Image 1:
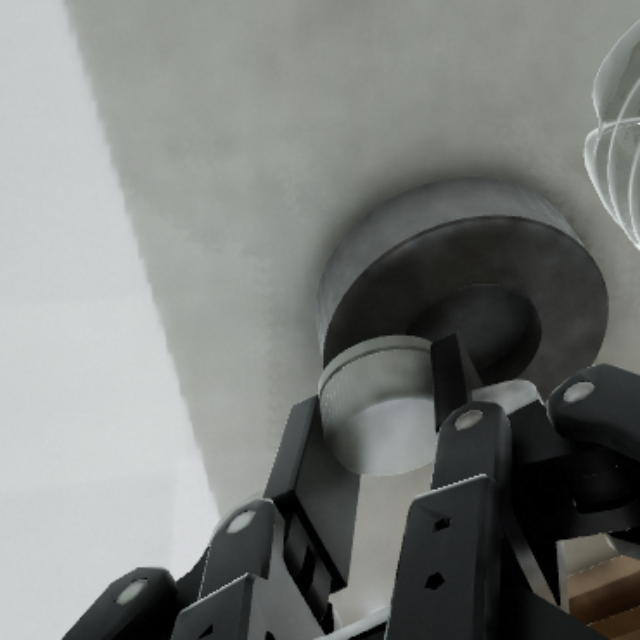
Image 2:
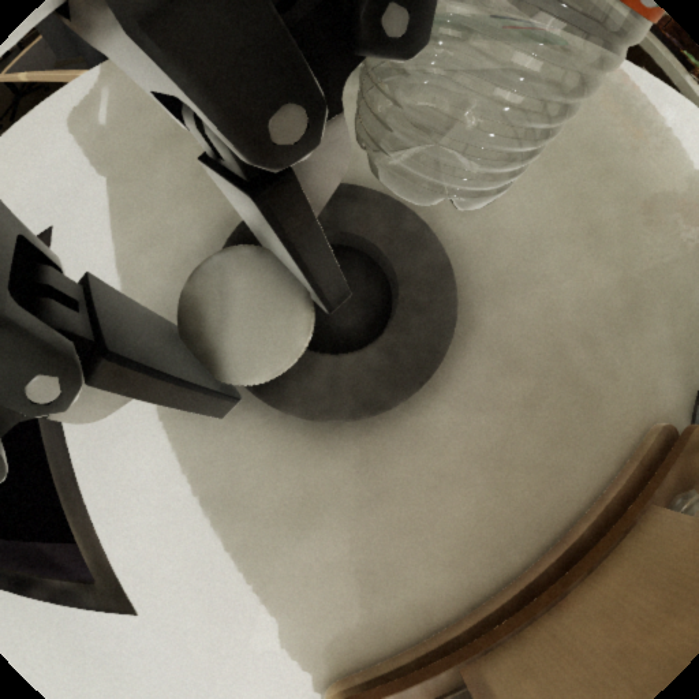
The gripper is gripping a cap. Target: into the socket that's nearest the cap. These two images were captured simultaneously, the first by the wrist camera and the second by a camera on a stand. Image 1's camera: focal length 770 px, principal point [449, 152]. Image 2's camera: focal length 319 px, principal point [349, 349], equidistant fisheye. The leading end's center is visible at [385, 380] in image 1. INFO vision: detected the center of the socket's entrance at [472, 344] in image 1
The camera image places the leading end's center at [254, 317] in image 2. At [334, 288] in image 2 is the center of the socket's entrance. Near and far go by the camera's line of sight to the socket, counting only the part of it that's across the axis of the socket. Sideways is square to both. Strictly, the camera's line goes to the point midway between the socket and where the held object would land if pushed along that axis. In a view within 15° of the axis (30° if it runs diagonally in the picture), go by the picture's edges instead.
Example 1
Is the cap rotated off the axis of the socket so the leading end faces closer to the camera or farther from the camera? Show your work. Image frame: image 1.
If it were straight, the cap would be seen about 44° from end-on
It's seen about 53° from end-on
Its tail end leans 53 - 44 = 9° farther from the camera, so its leading end points closer to the camera
So: Closer
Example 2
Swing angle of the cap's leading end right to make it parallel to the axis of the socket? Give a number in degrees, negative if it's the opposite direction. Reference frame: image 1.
-4
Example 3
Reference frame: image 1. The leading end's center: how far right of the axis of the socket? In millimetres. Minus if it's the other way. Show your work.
Leading end at [385, 380], socket at [472, 344]
Gap along the axis ≈ 5.6 mm
Pushed straight in, it lands at [381, 363]
Its miss has a component of 92.2 px left
Scale that way ≈ 4.28 px/mm
Offset = 92.2 / 4.28 = 21.5 mm
So: -21.5
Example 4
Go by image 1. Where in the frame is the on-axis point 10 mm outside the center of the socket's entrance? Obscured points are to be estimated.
[484, 373]
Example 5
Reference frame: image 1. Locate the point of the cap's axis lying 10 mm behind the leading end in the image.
[392, 418]
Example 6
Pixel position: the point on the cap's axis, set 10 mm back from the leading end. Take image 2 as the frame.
[244, 315]
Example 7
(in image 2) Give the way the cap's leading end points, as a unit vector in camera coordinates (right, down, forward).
[-0.10, -0.05, 0.99]
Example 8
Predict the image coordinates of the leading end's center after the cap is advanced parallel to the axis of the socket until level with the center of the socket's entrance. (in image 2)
[258, 321]
